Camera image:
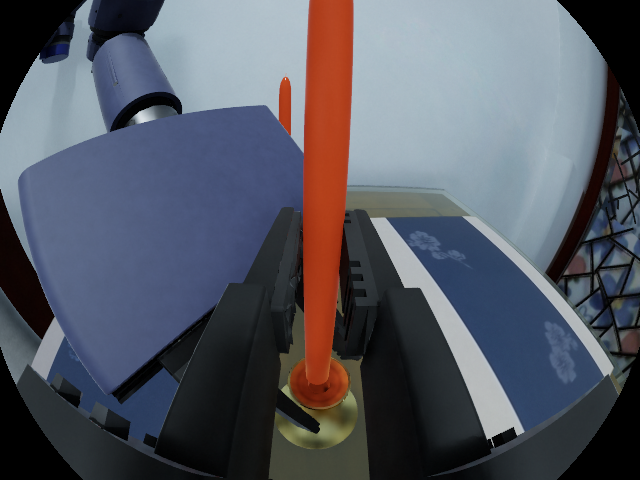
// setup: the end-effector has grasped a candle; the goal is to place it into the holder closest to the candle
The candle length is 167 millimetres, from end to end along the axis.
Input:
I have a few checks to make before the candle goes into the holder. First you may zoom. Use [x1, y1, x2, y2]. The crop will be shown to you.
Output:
[250, 300, 360, 410]
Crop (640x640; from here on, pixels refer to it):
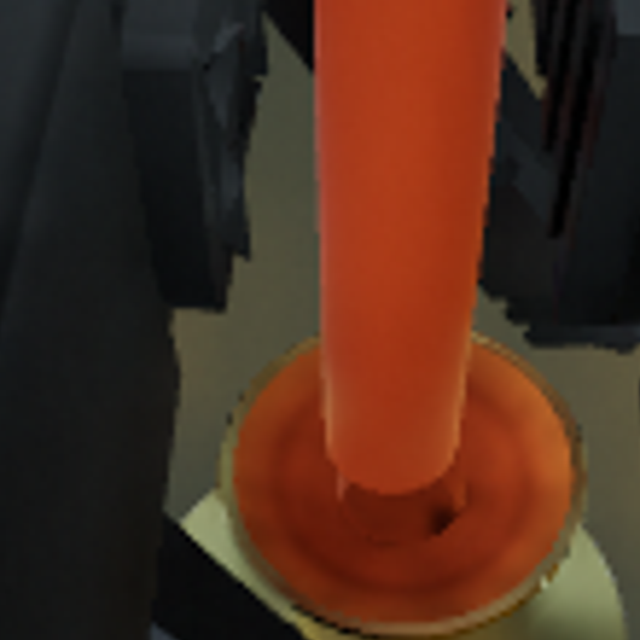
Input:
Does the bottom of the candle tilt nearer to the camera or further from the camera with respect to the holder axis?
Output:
nearer
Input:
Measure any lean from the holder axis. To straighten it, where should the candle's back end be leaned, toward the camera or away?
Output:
It should be leaned toward the camera.
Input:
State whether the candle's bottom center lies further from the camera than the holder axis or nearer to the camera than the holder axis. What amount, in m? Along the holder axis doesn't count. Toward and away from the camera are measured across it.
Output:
nearer, 0.0008 m
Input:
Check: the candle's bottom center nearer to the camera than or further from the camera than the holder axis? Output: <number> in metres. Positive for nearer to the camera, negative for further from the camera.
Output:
0.0008
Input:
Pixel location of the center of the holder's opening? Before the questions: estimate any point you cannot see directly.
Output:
x=403, y=469
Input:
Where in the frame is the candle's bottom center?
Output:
x=391, y=441
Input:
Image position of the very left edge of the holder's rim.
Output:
x=241, y=450
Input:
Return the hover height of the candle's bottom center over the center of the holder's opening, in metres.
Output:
0.0084 m
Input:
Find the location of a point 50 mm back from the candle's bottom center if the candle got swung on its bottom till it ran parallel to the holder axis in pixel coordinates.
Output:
x=420, y=118
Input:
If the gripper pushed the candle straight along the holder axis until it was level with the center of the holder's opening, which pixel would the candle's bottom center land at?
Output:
x=388, y=475
